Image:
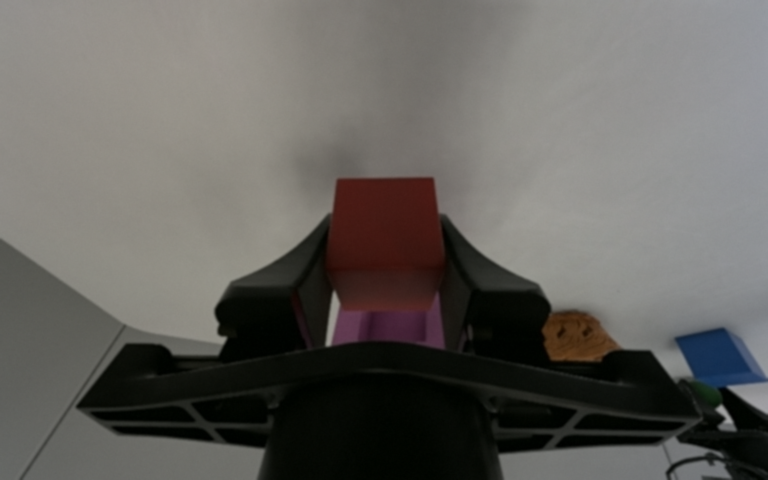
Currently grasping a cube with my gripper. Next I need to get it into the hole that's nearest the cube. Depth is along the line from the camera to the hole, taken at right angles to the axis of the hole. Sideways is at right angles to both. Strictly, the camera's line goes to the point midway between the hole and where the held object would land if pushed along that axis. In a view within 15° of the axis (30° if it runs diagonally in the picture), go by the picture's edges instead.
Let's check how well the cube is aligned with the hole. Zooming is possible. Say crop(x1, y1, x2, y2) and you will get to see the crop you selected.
crop(290, 190, 510, 410)
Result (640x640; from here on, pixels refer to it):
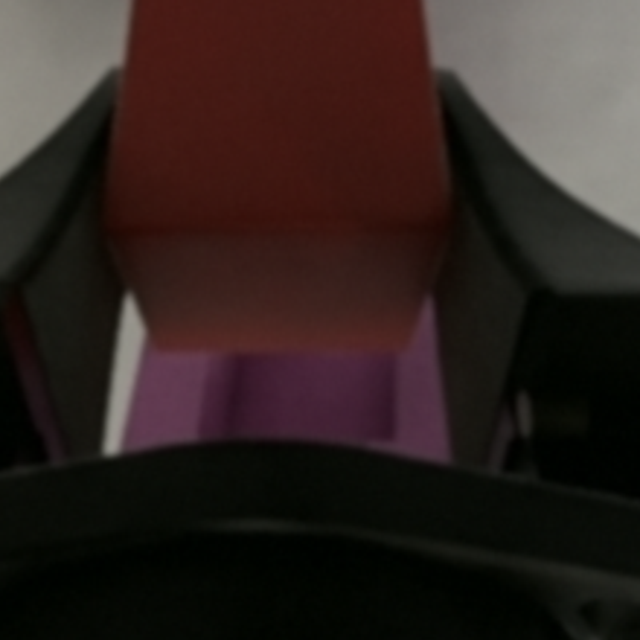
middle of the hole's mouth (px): (301, 341)
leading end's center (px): (281, 232)
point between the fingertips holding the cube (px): (280, 120)
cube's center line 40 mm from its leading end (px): (277, 112)
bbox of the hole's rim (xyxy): [195, 251, 399, 442]
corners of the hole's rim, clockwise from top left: (225, 258), (399, 251), (395, 442), (195, 438)
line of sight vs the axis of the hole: 30°
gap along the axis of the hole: 55.0 mm
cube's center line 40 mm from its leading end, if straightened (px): (219, 94)
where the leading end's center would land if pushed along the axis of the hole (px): (337, 358)
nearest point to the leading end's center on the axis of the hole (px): (238, 215)
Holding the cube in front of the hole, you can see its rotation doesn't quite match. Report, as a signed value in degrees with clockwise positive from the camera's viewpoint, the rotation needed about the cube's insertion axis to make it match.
+5 degrees
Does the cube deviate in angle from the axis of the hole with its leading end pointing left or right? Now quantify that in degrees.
left, 10°
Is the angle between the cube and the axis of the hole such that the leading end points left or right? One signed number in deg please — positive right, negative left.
-10
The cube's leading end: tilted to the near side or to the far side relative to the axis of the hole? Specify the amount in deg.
far side, 11°
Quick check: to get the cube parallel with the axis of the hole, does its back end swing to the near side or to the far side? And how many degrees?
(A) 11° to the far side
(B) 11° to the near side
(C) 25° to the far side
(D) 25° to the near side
A
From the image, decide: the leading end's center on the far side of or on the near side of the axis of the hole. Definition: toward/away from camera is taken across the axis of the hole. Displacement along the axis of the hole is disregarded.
near side
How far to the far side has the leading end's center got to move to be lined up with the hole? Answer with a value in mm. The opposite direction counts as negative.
8.3
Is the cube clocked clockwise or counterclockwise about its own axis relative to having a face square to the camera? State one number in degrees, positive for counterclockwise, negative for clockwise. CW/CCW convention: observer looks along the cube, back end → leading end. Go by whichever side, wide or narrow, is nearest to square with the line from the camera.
-1
